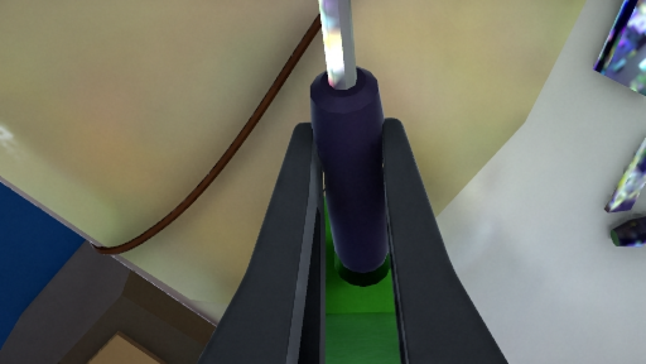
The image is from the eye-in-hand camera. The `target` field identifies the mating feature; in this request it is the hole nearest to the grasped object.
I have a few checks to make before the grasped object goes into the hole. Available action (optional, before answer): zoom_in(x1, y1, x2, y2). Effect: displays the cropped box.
zoom_in(280, 100, 490, 310)
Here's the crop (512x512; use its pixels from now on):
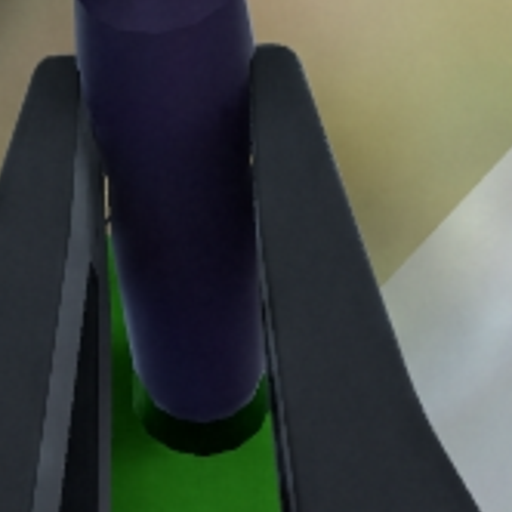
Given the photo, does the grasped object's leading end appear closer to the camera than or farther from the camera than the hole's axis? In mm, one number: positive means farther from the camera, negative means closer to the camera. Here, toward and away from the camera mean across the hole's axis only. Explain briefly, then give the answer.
Leading end at [202, 376], hole at [201, 389]
Gap along the axis ≈ 3.2 mm
Pushed straight in, it lands at [201, 391]
Its miss has a component of 1.7 px closer to the camera
Scale that way ≈ 8.89 px/mm
Offset = 1.7 / 8.89 = 0.2 mm
Answer: -0.2
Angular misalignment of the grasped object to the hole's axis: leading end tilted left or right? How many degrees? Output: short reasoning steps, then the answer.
Leading end at [202, 376]
30 mm back along its center line: [180, 183]
If it were straight, that would be at [213, 206]
The difference has a component of 34.1 px left
At about 12.15 px/mm, that's 34.1 / 12.15 = 2.8 mm
Its tail end leans asin(2.8 / 30) = 5° that way, so its leading end points right
Answer: 5° right
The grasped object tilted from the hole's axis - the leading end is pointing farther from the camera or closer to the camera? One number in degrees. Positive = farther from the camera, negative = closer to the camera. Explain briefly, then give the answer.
If it were straight, the grasped object would be seen about 28° from end-on
It's seen about 32° from end-on
Its tail end leans 32 - 28 = 4° farther from the camera, so its leading end points closer to the camera
Answer: -4
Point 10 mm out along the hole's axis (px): [204, 341]
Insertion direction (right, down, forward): [0.03, 0.57, 0.82]
